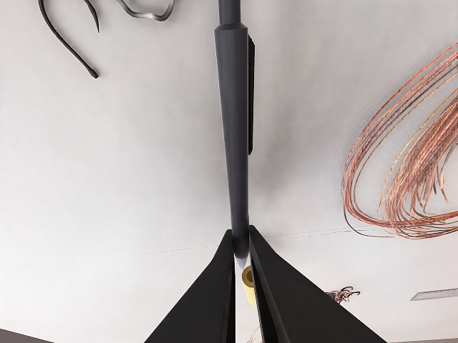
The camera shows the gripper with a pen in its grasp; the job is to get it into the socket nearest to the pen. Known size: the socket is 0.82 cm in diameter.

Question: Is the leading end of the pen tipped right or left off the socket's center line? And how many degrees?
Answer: 6° left

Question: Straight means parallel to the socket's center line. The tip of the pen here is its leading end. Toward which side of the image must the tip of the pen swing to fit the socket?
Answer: Right

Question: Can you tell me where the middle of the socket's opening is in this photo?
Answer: (252, 276)

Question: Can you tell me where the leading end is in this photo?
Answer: (242, 270)

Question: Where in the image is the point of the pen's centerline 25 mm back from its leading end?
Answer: (241, 251)

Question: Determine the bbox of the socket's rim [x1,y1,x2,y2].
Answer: [246, 270, 258, 282]

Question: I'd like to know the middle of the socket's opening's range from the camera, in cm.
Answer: 16.1 cm

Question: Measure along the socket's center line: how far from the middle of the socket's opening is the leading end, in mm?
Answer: 15 mm

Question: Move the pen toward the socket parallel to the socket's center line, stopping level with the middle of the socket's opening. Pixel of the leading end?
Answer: (244, 279)

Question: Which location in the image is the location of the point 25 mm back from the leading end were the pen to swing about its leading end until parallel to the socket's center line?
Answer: (237, 252)

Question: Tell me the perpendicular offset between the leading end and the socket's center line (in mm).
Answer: 6
